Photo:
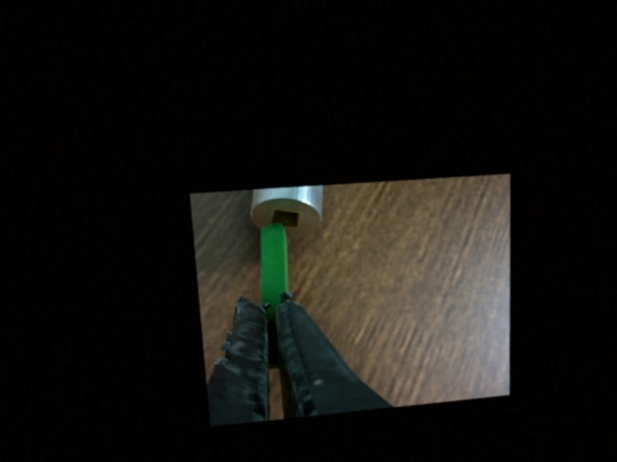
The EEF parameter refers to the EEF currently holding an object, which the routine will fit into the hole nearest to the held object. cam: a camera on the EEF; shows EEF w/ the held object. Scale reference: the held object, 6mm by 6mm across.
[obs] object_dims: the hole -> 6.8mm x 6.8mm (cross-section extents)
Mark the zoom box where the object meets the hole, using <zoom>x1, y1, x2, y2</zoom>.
<zoom>190, 190, 380, 380</zoom>
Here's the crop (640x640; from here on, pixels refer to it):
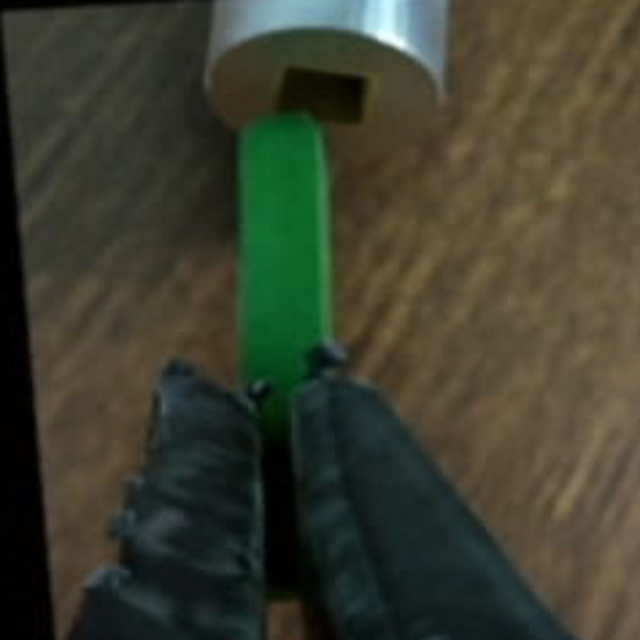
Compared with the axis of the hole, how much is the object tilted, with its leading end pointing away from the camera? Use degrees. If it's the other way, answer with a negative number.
0
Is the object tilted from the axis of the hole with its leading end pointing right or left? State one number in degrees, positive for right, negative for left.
-6
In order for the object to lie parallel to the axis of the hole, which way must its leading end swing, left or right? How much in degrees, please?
right, 6°
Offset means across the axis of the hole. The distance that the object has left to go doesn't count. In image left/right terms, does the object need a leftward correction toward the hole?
No
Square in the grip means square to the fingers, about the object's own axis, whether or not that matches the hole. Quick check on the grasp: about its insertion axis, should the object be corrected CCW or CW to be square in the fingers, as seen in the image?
CW
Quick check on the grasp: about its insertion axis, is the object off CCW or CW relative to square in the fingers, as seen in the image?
CCW
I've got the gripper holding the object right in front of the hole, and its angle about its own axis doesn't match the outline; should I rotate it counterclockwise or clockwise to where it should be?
Rotate it 14° clockwise.
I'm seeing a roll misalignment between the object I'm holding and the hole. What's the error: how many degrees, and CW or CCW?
14° CCW
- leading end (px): x=282, y=126
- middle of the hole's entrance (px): x=323, y=96
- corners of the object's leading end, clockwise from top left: x=243, y=110, x=312, y=104, x=320, y=141, x=253, y=146
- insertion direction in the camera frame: [0.05, -0.84, 0.54]
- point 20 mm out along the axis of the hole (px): x=303, y=329
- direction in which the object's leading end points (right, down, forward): [-0.05, -0.84, 0.53]
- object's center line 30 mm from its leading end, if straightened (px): x=245, y=503
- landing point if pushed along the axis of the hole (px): x=286, y=89
